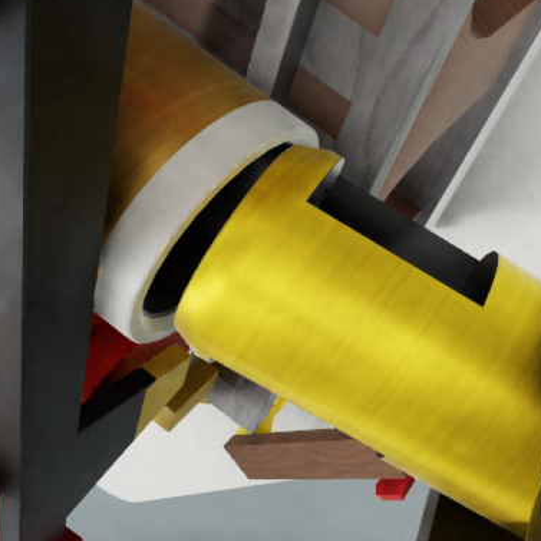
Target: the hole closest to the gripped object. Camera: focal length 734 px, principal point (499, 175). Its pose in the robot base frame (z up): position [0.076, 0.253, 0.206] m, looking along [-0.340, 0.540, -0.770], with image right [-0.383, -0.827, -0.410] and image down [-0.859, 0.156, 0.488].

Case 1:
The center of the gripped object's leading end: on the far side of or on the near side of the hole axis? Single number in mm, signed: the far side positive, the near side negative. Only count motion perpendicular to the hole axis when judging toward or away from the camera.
-15.2

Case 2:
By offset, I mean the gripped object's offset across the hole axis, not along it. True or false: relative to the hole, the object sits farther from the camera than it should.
False

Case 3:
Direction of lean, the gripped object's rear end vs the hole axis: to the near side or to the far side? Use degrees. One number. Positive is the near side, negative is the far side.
-8

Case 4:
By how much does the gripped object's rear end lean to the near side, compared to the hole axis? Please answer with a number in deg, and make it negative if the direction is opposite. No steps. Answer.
-8

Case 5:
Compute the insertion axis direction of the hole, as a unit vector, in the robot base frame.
[0.79, 0.61, 0.02]

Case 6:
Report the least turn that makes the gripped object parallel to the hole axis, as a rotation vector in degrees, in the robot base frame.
[-6, 7, 4]

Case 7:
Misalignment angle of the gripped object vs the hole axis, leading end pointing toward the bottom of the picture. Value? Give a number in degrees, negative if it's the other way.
5

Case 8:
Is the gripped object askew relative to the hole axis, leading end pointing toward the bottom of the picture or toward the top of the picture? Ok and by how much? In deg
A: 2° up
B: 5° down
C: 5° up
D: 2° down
B

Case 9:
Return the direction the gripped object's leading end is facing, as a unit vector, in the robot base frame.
[0.81, 0.55, 0.18]

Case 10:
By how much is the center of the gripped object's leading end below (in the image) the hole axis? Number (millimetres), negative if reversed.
-0.8

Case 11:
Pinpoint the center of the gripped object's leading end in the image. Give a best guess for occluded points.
(238, 232)

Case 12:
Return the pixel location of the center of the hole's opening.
(231, 234)

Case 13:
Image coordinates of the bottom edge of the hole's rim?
(153, 329)

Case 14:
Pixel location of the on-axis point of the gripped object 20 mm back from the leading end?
(366, 307)

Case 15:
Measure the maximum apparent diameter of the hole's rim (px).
236

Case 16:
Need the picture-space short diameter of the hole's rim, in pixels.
66

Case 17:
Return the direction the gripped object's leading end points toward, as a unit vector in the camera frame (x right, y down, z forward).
[-0.84, -0.53, -0.12]

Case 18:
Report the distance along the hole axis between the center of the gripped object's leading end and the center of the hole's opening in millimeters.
5.1 mm

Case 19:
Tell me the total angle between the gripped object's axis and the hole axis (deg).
10
